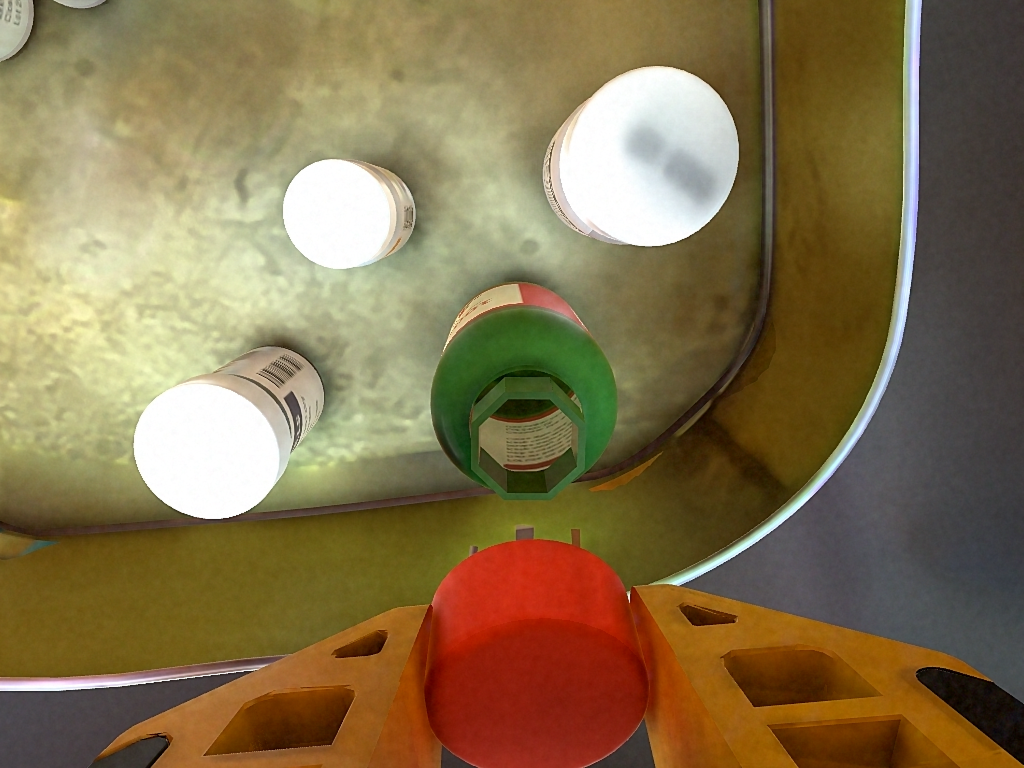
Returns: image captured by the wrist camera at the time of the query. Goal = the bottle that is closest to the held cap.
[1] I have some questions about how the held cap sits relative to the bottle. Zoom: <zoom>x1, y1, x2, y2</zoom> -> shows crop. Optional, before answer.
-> <zoom>260, 238, 790, 768</zoom>
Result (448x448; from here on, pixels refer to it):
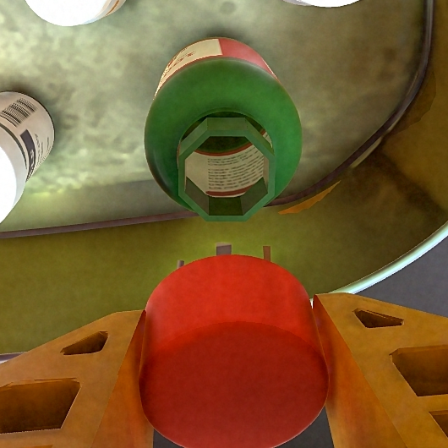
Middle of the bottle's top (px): (226, 177)
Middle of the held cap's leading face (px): (228, 319)
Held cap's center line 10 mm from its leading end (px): (232, 369)
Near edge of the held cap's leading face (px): (221, 252)
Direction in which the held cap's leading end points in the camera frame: [-0.04, -0.44, 0.90]
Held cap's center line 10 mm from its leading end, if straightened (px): (231, 358)
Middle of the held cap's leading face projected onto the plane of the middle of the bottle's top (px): (221, 231)
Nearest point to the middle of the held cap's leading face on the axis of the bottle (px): (235, 249)
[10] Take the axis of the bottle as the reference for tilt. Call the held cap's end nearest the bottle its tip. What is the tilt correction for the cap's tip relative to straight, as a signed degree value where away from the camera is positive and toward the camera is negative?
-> +12°
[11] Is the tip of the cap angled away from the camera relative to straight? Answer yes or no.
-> no
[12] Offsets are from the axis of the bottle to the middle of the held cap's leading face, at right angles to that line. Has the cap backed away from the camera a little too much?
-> Yes
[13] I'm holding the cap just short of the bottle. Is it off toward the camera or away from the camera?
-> It's off away from the camera.
